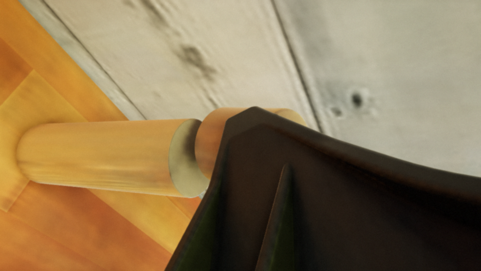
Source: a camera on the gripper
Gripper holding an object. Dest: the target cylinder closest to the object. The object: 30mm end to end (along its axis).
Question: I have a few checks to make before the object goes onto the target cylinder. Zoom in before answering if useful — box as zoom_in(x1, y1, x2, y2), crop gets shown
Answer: zoom_in(120, 100, 290, 270)
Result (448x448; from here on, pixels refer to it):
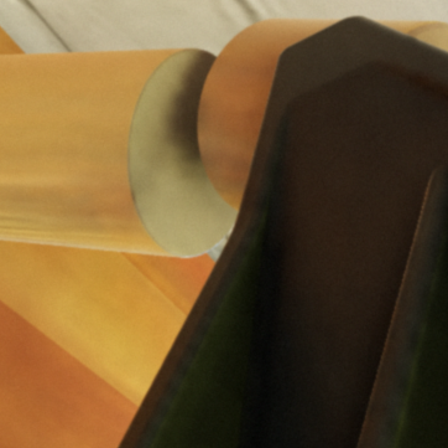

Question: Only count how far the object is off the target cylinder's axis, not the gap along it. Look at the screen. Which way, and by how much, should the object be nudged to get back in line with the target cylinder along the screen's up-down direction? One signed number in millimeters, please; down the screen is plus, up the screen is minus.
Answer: +5.0 mm

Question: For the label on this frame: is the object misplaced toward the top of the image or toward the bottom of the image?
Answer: Top

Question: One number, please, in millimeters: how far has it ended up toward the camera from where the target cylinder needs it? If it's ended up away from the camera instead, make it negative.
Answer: -6.5 mm

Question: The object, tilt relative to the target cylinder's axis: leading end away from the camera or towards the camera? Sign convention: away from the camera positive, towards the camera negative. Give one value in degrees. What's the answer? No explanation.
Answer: 16.8

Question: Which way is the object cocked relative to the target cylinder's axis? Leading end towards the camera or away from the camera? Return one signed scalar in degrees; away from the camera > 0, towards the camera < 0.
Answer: 16.8

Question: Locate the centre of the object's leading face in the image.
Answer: (278, 119)

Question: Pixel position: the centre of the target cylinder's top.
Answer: (197, 152)

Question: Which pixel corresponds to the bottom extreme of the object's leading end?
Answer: (270, 219)

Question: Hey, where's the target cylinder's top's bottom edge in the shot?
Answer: (195, 258)

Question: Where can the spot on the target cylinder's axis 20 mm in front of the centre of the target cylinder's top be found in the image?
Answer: (321, 156)

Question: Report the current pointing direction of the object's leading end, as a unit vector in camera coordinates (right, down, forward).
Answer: [-0.69, -0.07, 0.72]

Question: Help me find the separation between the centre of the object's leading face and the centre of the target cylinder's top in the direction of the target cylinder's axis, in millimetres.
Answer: 9.4 mm

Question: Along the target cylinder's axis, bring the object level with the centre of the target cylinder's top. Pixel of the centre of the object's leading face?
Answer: (224, 118)
